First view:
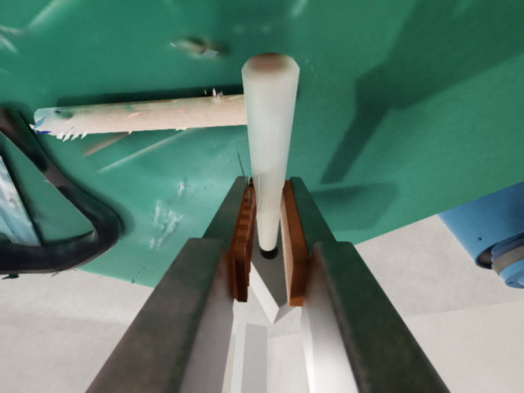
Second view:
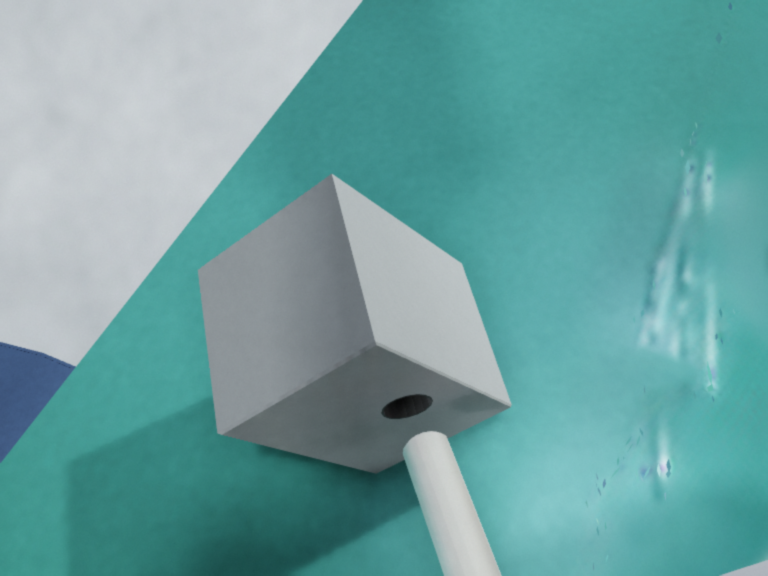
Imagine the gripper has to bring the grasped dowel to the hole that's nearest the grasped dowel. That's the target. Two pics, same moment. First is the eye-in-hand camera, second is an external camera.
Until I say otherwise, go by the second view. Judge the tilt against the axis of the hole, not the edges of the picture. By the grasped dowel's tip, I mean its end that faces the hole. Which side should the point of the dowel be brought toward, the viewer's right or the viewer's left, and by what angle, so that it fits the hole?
The viewer's right, 4°

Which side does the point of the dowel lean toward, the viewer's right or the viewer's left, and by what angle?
The viewer's left, 4°

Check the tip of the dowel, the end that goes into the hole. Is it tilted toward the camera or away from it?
Away from it

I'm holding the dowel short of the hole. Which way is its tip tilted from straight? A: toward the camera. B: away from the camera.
B

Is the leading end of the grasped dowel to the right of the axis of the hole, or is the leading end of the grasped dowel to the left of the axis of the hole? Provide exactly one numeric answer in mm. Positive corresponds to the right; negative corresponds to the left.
1.5
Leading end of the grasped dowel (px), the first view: (267, 242)
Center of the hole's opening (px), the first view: (269, 250)
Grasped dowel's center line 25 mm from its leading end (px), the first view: (268, 226)
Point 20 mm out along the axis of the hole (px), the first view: (271, 233)
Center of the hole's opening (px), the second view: (407, 406)
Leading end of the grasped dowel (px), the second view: (423, 443)
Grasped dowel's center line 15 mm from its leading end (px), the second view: (445, 501)
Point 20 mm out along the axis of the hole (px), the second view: (429, 489)
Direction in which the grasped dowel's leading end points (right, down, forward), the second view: [-0.26, -0.68, 0.69]
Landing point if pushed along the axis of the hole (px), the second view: (413, 405)
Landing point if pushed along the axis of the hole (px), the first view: (266, 250)
